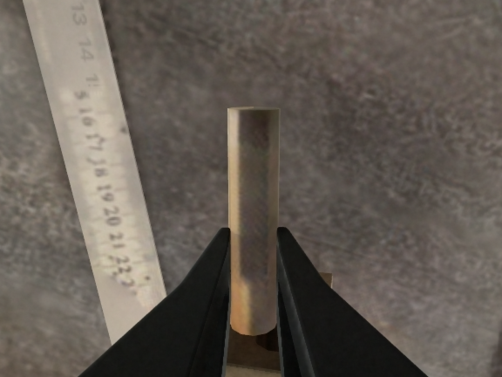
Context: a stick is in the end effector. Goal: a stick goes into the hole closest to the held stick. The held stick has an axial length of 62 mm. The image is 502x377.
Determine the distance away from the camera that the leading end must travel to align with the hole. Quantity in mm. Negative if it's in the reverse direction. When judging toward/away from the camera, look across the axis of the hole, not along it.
1
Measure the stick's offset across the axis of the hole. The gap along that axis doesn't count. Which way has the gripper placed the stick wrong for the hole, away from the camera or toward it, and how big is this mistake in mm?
Toward the camera, 1 mm.
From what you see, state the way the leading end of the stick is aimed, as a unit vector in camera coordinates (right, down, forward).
[0.00, 0.98, 0.18]
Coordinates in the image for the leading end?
(253, 321)
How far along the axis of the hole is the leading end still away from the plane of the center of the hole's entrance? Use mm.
5 mm
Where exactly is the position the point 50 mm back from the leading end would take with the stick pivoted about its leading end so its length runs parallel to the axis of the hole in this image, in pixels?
(252, 153)
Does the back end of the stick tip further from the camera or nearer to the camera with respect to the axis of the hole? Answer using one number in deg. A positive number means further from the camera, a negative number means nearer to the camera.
0
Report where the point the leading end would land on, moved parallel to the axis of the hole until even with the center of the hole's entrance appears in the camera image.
(253, 336)
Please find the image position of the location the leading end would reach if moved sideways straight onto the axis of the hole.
(281, 318)
